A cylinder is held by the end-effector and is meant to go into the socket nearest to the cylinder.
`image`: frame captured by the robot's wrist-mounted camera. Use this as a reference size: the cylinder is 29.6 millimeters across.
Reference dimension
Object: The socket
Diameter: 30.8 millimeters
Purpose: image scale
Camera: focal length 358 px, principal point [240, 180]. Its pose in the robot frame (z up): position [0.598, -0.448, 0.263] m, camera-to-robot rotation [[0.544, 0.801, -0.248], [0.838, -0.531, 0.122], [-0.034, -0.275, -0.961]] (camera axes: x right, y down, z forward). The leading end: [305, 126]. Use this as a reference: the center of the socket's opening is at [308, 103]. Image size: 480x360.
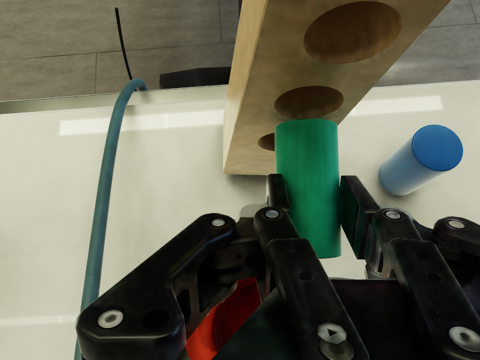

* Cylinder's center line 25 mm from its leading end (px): [306, 178]
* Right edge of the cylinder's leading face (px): [337, 124]
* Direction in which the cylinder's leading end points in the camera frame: [-0.01, -1.00, 0.09]
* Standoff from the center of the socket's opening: 6 mm
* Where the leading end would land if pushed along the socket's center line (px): [304, 115]

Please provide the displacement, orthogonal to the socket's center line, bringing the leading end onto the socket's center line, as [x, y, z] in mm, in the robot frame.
[0.0, 0.0, 11.8]

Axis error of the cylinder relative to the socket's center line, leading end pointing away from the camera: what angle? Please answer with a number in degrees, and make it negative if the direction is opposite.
-10.5

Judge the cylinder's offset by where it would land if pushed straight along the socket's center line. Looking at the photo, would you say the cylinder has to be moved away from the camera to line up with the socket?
No

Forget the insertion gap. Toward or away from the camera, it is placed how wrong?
Too far away from the camera

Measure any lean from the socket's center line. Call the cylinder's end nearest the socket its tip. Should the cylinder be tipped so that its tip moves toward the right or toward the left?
Its tip should move toward the left.

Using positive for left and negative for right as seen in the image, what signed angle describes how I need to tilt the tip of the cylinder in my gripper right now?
2.0°
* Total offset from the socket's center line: 12 mm
